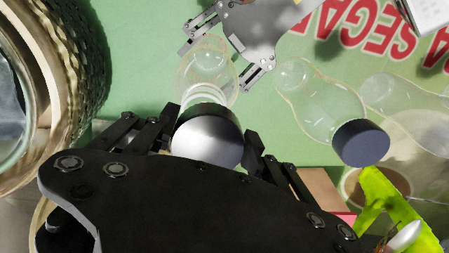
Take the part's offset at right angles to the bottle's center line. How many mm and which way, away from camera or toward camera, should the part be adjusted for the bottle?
4.1 mm away from the camera.

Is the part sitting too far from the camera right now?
No

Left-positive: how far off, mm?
-4.4 mm

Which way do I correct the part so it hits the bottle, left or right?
left

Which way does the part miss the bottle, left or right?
right

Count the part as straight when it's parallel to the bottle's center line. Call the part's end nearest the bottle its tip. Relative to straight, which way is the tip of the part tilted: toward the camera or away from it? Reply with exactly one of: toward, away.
away

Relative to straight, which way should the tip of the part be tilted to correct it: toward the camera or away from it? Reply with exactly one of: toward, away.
toward
